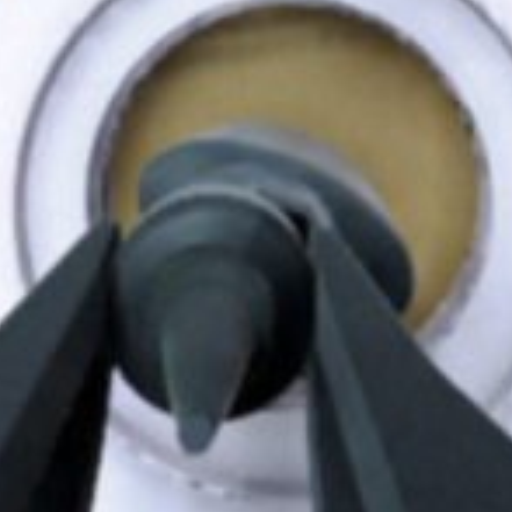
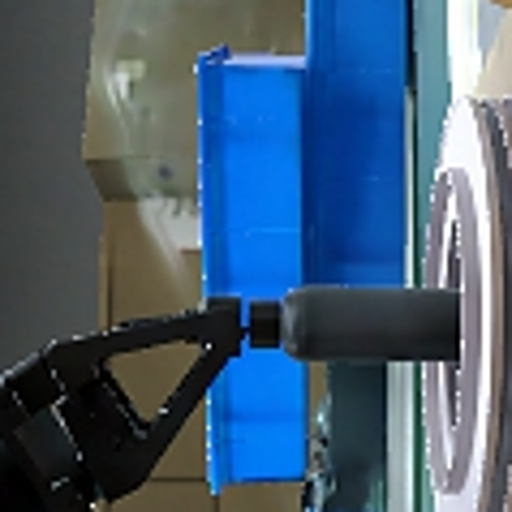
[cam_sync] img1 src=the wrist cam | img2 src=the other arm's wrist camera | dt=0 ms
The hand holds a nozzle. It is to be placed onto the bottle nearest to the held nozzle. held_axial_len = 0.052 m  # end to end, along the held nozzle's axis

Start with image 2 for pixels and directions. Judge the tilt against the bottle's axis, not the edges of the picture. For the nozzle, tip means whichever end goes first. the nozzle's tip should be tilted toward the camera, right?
yes
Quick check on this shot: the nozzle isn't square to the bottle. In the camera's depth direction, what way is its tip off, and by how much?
Away from the camera, 6°
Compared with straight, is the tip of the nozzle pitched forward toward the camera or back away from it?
The tip is pitched back away from the camera.
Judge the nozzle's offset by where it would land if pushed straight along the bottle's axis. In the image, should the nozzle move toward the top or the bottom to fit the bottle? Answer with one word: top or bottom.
top
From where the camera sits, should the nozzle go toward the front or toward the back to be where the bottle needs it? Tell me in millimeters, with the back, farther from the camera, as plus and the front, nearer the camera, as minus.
-7 mm
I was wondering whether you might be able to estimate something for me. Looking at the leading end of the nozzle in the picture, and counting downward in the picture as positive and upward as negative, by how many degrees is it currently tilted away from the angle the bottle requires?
+2°
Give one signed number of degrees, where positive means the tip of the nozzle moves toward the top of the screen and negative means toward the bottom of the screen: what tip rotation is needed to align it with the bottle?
2
